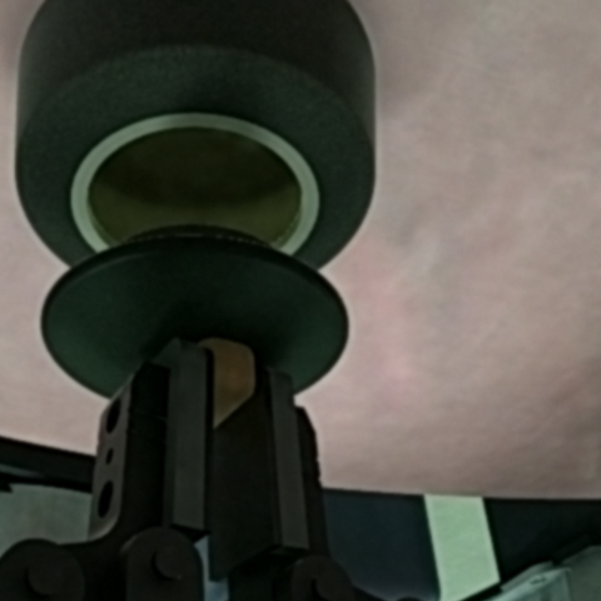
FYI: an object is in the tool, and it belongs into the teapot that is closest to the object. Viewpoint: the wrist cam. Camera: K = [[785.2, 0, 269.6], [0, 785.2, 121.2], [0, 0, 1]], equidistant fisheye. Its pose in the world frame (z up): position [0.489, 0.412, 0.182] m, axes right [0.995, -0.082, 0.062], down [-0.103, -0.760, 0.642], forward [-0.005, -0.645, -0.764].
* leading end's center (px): (195, 291)
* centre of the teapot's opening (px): (194, 210)
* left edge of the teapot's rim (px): (86, 208)
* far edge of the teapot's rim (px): (194, 278)
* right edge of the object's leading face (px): (297, 291)
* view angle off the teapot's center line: 46.4°
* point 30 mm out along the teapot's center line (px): (194, 314)
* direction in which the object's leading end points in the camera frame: [-0.05, -0.65, 0.76]
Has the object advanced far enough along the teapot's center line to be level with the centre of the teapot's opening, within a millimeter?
no
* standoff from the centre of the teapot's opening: 27.8 mm
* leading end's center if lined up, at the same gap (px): (194, 305)
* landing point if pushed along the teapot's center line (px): (195, 194)
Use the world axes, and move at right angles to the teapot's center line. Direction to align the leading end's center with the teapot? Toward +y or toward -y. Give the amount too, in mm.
-y, 5.0 mm
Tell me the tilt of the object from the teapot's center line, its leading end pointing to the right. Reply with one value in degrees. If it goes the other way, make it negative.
0.6
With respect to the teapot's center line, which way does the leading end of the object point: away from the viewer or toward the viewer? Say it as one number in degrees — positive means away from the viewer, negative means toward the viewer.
-0.8
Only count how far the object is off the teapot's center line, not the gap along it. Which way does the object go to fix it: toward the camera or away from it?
Away from the camera, 5.1 mm.
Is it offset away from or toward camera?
Toward
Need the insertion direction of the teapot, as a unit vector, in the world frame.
[0.00, 0.00, -1.00]
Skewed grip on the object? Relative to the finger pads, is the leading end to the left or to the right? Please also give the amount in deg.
left, 1.5°
